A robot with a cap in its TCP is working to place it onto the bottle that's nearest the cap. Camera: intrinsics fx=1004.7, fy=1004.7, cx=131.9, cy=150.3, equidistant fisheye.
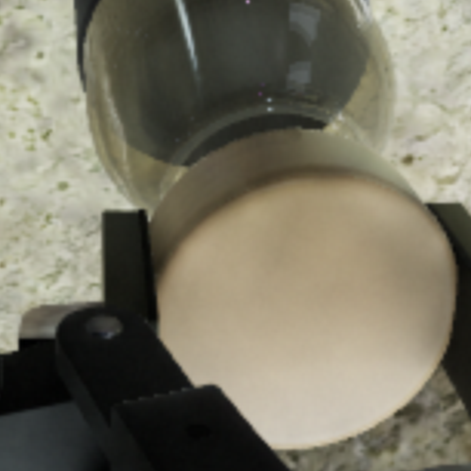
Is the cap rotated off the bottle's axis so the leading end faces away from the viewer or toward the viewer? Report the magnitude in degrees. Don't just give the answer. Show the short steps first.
If it were straight, the cap would be seen about 45° from end-on
It's seen about 29° from end-on
Its rear end leans 45 - 29 = 16° toward the viewer, so its leading end points away from the viewer
Answer: away, 16 degrees
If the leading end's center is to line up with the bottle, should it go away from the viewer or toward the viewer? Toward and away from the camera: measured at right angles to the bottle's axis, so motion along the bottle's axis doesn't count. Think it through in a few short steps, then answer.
Leading end at (284, 263), bottle at (268, 192)
Gap along the axis ≈ 23.7 mm
Pushed straight on, it lands at (260, 177)
Its miss has a component of 17.0 px toward the viewer
Scale that way ≈ 4.0 px/mm
Offset = 17.0 / 4.0 = 4.2 mm
Answer: away
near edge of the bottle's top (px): (244, 108)
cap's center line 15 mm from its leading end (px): (300, 305)
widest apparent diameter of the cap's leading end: 290 px
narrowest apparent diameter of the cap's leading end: 252 px
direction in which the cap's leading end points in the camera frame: [-0.04, -0.34, 0.94]
